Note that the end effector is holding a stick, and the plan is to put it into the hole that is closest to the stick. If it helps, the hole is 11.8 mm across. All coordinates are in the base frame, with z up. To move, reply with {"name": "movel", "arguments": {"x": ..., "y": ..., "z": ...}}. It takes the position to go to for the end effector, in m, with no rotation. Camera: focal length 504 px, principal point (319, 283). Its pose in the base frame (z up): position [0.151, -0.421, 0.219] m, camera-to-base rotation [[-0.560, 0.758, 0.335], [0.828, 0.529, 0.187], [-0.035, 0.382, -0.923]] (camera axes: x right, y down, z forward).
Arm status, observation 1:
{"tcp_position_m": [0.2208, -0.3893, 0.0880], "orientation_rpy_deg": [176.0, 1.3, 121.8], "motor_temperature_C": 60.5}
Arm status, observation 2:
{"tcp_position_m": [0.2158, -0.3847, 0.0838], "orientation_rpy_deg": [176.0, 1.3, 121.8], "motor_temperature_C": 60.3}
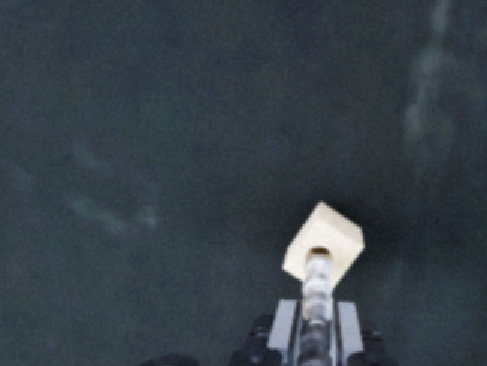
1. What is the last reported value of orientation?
[176.0, 1.3, 121.8]
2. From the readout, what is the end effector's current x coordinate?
0.2158
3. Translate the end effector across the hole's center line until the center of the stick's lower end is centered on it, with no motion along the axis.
{"name": "movel", "arguments": {"x": 0.2153, "y": -0.3850, "z": 0.0838}}
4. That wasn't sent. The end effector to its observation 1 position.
{"name": "movel", "arguments": {"x": 0.2208, "y": -0.3893, "z": 0.0880}}
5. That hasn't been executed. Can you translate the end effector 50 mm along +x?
{"name": "movel", "arguments": {"x": 0.2658, "y": -0.3847, "z": 0.0838}}
